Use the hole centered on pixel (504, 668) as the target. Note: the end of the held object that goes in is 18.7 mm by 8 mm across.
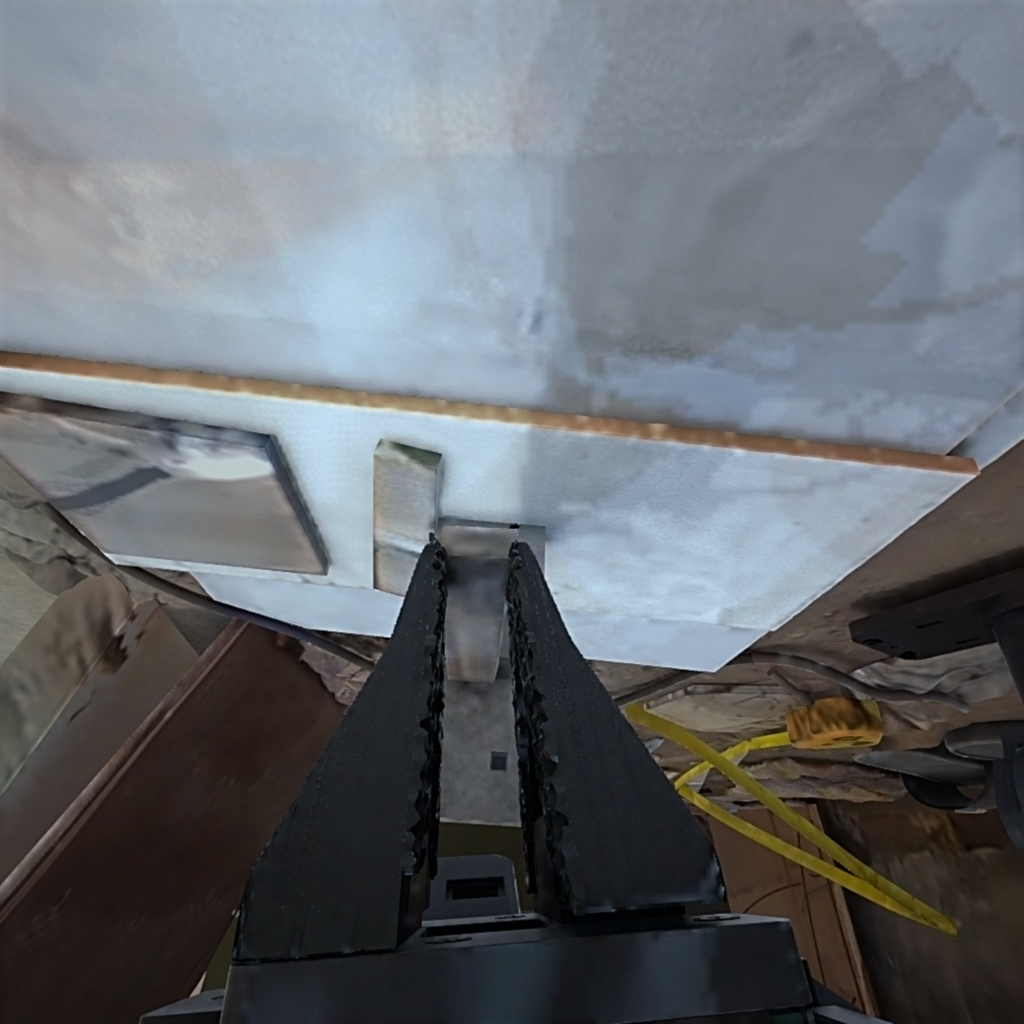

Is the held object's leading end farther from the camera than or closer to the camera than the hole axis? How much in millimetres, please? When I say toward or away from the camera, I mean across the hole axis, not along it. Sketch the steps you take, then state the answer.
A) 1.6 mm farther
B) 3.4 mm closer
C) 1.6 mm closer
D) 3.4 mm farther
Leading end at (473, 672), hole at (504, 668)
Gap along the axis ≈ 0.6 mm
Pushed straight in, it lands at (473, 672)
Its miss has a component of 8.5 px closer to the camera
Scale that way ≈ 2.53 px/mm
Offset = 8.5 / 2.53 = 3.4 mm
Final answer: B
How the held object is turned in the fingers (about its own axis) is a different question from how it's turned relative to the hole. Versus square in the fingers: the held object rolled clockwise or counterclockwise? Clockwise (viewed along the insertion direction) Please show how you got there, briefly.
Across its leading end, its midline runs from (449, 669) to (497, 674)
Square in the fingers, that would run from (449, 673) to (497, 671)
So it's rolled about 9° clockwise
Final answer: clockwise
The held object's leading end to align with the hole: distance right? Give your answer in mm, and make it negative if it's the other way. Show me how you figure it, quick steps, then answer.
Leading end at (473, 672), hole at (504, 668)
Gap along the axis ≈ 0.6 mm
Pushed straight in, it lands at (473, 672)
Its miss has a component of 30.5 px left
Scale that way ≈ 2.54 px/mm
Offset = 30.5 / 2.54 = 12.0 mm
Final answer: 12.0
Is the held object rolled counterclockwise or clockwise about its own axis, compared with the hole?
clockwise
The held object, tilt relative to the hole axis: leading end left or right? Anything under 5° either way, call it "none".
none
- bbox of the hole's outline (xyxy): [479, 655, 529, 680]
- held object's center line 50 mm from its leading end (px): (474, 627)
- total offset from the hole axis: 12.5 mm
